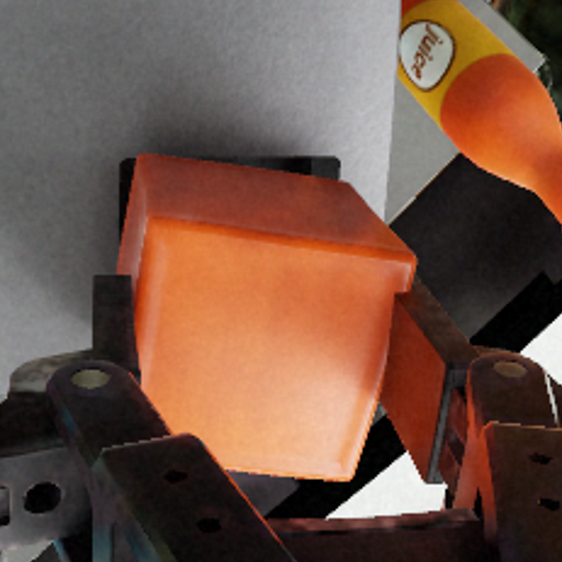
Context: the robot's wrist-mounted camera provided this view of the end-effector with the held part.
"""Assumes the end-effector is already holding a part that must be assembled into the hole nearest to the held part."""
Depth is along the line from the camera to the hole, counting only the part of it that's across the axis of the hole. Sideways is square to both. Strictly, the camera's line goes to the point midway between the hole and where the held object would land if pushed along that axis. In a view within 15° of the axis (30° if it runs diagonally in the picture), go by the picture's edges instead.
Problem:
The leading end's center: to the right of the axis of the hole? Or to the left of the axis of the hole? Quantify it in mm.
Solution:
left, 0.7 mm
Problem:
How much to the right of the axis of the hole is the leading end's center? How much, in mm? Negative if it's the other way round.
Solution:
-0.7
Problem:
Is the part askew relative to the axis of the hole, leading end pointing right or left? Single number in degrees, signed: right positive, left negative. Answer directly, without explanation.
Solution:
0
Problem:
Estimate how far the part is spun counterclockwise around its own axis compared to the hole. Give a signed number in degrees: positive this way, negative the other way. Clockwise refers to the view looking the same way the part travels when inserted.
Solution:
-9
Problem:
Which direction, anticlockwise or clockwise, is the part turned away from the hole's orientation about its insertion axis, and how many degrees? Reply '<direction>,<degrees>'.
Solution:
clockwise,9
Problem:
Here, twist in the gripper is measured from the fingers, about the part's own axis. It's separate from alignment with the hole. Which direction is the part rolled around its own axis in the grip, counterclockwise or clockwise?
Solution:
clockwise
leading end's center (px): [225, 265]
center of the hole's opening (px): [227, 260]
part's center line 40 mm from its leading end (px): [255, 349]
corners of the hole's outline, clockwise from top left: [118, 156], [341, 156], [324, 353], [118, 357]
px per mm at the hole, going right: 4.6
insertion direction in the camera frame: [-0.01, -0.33, 0.94]
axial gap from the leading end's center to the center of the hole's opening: 2.0 mm
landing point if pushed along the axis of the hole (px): [224, 262]
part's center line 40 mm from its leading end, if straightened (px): [253, 347]
